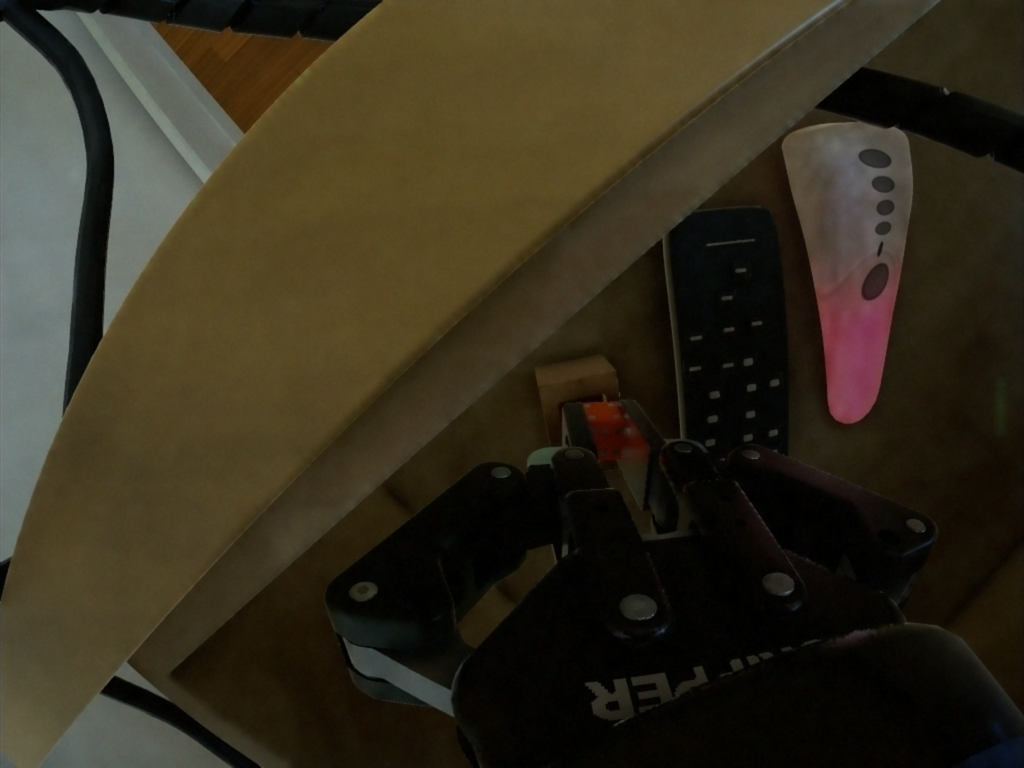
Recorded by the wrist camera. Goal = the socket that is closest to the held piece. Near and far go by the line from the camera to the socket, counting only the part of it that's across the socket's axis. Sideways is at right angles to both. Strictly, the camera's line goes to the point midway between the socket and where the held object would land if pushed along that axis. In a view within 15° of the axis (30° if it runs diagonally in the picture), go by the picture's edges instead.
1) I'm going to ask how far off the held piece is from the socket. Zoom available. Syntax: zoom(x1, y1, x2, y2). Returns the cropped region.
zoom(540, 360, 670, 490)
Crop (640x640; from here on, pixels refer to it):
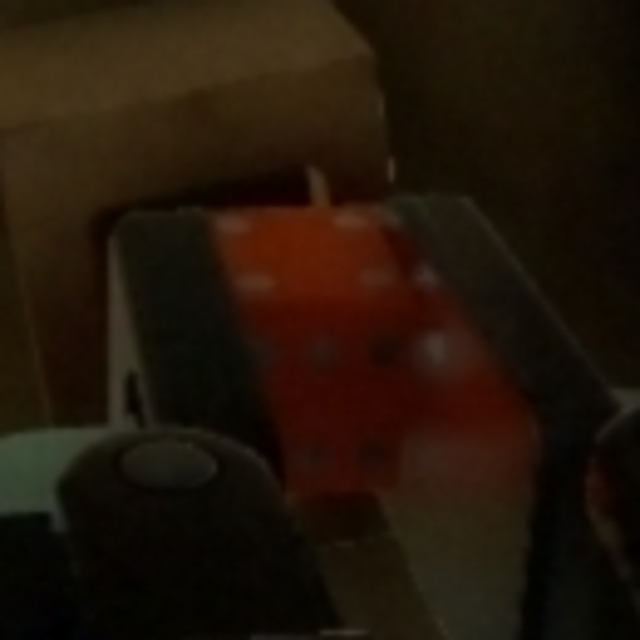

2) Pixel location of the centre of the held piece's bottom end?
[275, 296]

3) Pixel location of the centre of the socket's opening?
[223, 299]

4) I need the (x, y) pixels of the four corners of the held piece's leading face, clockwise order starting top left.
[175, 204], [387, 197], [369, 383], [165, 392]

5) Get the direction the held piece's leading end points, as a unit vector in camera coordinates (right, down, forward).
[-0.04, -0.41, 0.91]

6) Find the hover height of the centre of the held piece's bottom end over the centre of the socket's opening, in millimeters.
4 mm

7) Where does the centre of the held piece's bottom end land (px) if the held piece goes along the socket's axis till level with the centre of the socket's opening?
[267, 279]

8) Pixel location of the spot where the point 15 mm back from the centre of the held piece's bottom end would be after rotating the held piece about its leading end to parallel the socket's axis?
[312, 370]

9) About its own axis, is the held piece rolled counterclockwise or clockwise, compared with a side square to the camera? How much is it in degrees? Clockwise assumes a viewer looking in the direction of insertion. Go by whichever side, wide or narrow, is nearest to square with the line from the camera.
clockwise, 22.5°

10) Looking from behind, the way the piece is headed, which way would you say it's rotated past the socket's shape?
Clockwise.

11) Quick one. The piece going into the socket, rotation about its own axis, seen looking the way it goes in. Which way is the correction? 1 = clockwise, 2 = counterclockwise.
2

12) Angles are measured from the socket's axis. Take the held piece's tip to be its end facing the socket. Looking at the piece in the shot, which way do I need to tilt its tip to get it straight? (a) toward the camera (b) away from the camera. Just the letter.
b

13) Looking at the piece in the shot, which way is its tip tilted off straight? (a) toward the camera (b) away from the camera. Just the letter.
a
